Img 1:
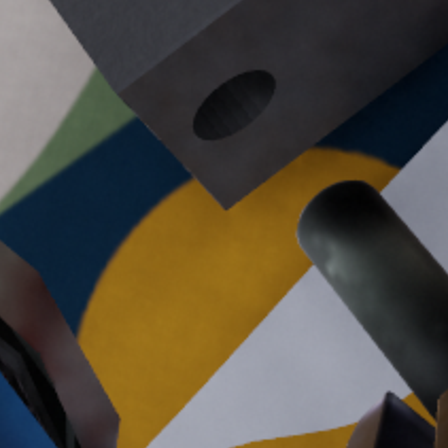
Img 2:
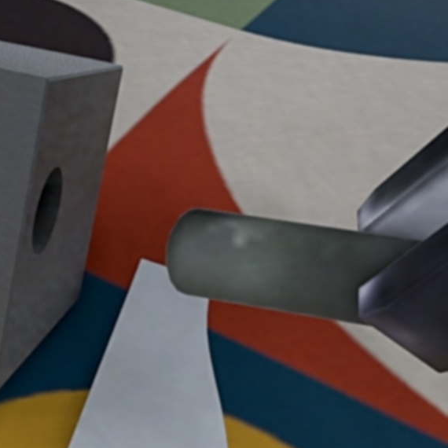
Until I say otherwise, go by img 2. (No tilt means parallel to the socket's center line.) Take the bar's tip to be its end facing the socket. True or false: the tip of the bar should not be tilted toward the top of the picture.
False

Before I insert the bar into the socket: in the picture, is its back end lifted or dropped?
Lifted

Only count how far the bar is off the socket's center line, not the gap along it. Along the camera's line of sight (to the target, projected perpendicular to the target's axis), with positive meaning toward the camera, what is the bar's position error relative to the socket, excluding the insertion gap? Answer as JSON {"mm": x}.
{"mm": -2.6}

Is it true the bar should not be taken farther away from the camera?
Yes

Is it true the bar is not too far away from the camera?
No

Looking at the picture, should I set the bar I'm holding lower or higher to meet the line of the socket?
higher
